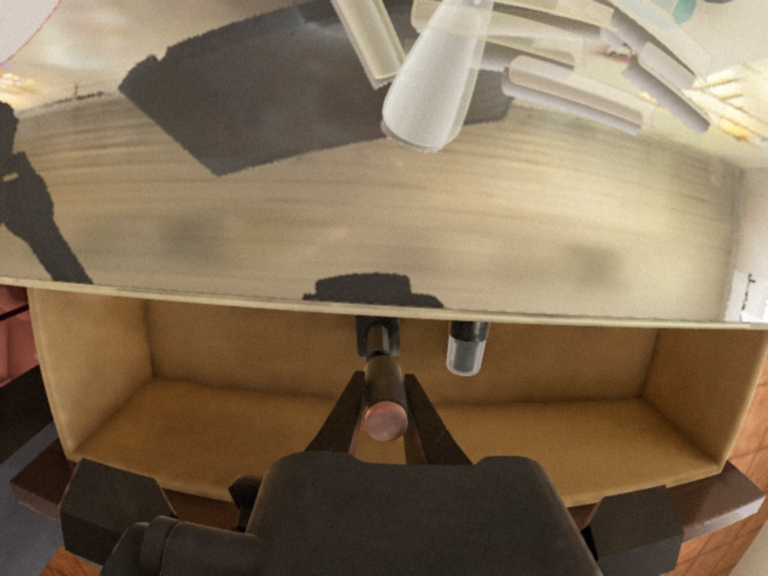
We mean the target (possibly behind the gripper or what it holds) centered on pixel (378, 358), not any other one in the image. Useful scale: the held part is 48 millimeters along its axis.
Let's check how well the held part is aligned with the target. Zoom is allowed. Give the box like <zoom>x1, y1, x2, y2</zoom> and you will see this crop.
<zoom>330, 310, 460, 440</zoom>
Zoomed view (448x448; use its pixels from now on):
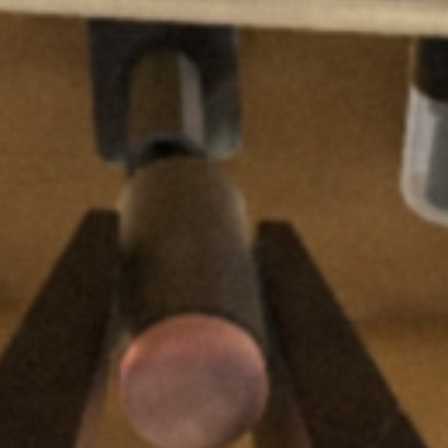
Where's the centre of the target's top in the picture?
[166, 168]
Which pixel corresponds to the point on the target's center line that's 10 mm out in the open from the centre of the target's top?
[166, 195]
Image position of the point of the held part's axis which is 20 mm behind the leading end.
[185, 281]
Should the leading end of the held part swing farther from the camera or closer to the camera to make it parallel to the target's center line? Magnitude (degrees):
1.4° closer
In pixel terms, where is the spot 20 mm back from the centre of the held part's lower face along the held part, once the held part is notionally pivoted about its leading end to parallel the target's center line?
[183, 284]
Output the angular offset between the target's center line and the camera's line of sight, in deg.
23.2
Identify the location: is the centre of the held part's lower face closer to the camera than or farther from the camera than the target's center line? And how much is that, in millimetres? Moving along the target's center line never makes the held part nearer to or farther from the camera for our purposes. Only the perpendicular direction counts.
3.7 mm closer
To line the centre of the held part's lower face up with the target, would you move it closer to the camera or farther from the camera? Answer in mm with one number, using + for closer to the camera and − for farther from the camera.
-3.7
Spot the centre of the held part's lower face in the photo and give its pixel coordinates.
[180, 215]
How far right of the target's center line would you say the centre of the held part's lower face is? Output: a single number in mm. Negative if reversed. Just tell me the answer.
1.8
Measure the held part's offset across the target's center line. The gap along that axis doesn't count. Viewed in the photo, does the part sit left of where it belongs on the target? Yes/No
No
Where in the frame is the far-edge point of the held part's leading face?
[182, 271]
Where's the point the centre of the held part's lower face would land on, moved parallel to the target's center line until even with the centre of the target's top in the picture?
[177, 146]
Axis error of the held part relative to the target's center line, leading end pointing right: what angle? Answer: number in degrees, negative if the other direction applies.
-0.7
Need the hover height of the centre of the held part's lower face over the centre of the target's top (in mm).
24.5
